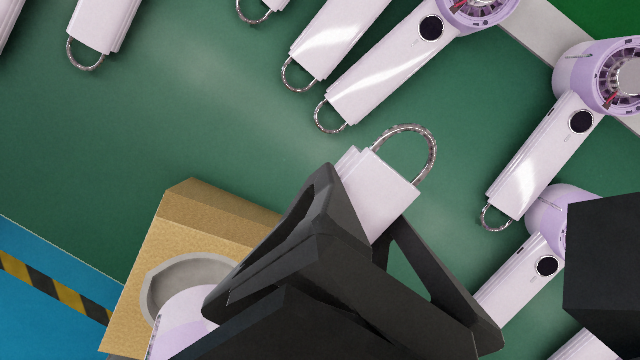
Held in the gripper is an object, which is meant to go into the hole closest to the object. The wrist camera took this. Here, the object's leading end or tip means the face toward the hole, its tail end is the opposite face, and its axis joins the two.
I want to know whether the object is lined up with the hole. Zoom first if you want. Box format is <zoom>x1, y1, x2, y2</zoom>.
<zoom>100, 130, 330, 360</zoom>
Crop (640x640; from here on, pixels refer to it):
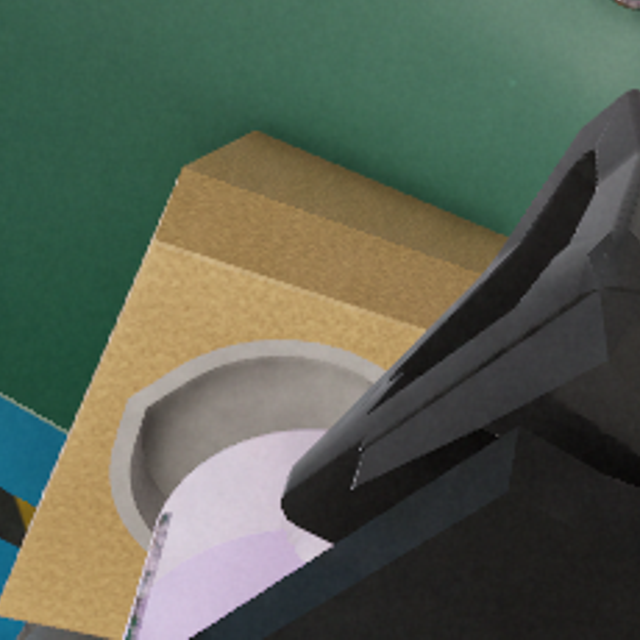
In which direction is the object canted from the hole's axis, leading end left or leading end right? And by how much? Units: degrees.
Right, 1°
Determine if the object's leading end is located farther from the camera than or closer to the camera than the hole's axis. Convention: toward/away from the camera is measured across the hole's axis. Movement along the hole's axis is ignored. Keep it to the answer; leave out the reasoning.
Closer
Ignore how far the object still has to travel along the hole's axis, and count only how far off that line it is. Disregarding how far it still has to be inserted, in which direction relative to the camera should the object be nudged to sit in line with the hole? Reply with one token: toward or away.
away
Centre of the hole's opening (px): (278, 473)
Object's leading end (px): (308, 542)
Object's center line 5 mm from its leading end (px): (306, 559)
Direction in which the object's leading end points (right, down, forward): [-0.17, -0.40, 0.90]
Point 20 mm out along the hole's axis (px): (271, 530)
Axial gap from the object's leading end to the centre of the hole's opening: 34.8 mm
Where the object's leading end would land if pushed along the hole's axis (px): (316, 440)
